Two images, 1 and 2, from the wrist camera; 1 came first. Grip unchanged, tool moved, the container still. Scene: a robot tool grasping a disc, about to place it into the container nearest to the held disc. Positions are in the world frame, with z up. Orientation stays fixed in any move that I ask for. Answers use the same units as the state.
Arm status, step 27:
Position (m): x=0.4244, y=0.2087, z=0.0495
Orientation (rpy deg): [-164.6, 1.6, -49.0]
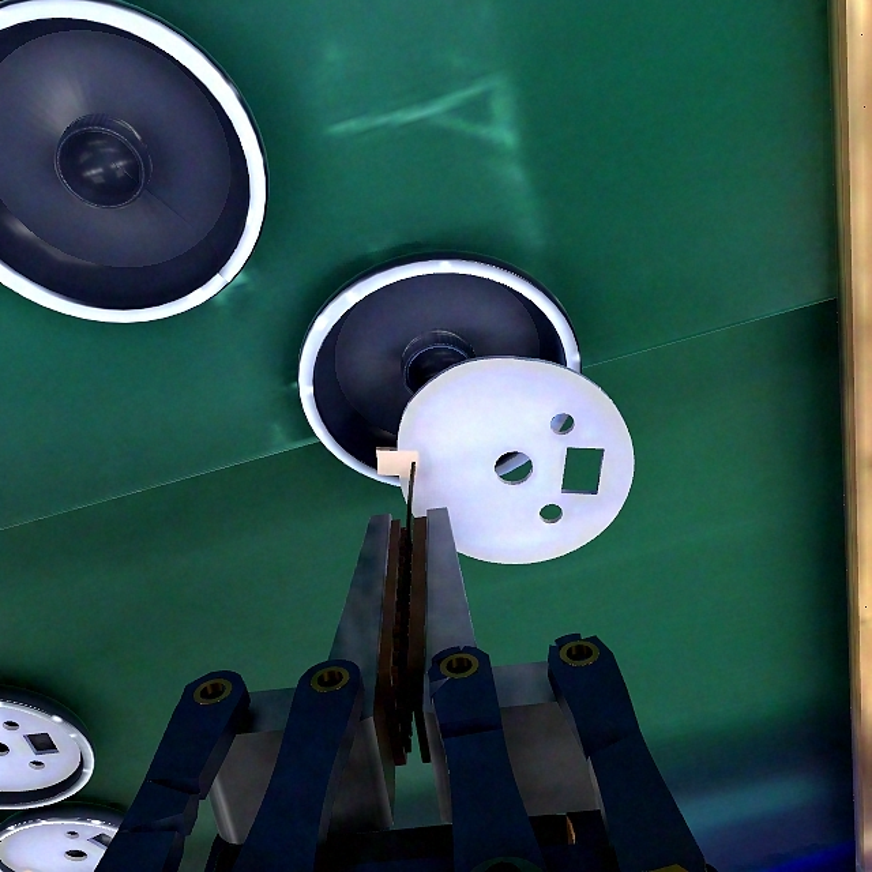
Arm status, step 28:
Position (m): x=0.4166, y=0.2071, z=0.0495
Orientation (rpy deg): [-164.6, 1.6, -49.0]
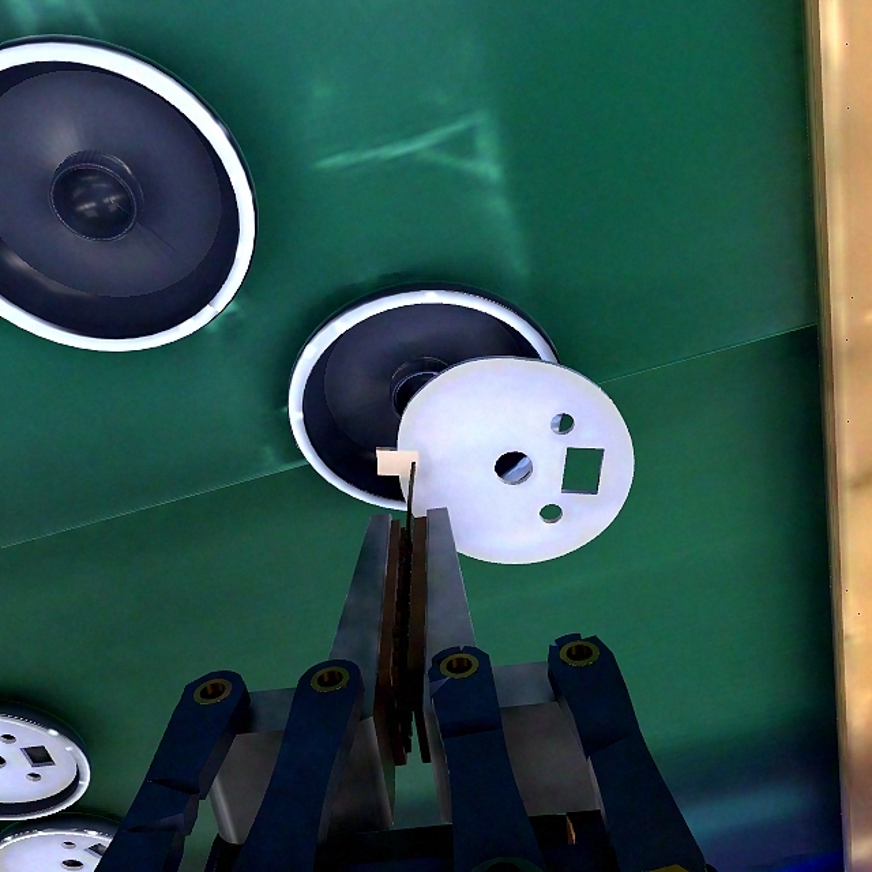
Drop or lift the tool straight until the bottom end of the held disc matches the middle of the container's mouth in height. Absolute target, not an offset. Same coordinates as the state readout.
x=0.4166, y=0.2071, z=0.0338
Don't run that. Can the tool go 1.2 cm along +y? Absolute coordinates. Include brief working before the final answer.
Now at x=0.4166, y=0.2071, z=0.0495
Move by x=0.0000, y=0.0120, z=0.0000
x: 0.4166 + 0.0000 = 0.4166
y: 0.2071 + 0.0120 = 0.2191
z: 0.0495 + 0.0000 = 0.0495
Answer: x=0.4166, y=0.2191, z=0.0495
